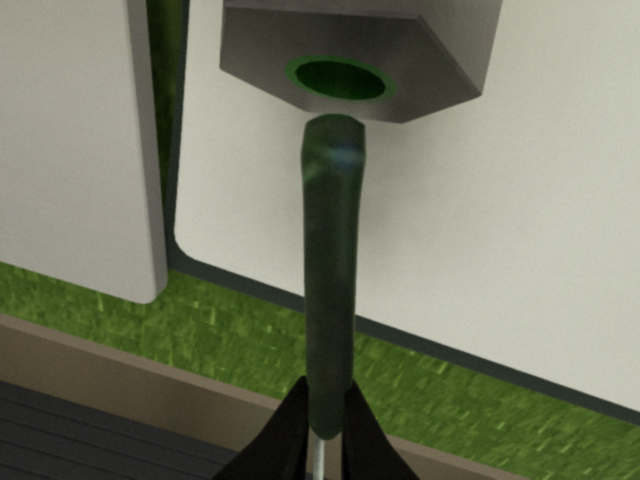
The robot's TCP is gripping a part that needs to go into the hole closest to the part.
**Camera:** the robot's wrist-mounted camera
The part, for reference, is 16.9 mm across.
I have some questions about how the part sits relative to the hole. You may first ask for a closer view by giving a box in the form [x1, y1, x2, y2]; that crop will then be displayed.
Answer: [150, 10, 510, 370]
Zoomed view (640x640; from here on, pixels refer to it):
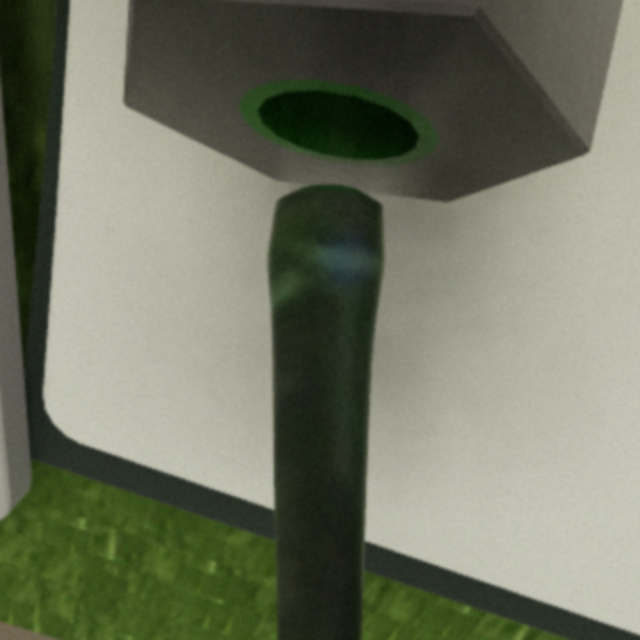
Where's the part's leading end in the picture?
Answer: (327, 191)
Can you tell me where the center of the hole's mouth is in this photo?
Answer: (338, 129)
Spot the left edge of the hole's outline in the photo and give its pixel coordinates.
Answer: (257, 113)
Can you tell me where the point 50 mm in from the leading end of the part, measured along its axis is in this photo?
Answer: (319, 527)
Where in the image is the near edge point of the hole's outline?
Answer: (344, 93)
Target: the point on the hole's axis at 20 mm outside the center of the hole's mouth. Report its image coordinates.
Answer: (311, 278)
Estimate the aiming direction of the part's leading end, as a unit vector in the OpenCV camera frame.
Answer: [0.02, -0.99, -0.13]
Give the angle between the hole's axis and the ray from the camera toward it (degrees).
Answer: 70°
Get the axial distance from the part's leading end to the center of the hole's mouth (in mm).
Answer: 6.7 mm
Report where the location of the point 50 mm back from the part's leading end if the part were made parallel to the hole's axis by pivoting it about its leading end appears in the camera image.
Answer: (267, 525)
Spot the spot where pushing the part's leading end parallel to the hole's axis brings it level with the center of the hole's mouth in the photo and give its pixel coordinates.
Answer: (336, 143)
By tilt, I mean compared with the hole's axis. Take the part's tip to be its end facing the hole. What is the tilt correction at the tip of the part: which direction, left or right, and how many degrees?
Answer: Right, 9°
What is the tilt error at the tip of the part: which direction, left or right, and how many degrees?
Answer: Left, 9°
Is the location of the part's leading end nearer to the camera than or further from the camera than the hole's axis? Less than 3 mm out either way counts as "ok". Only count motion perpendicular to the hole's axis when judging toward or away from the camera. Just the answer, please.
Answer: further
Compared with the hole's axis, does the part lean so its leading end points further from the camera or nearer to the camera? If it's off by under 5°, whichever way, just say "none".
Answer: none
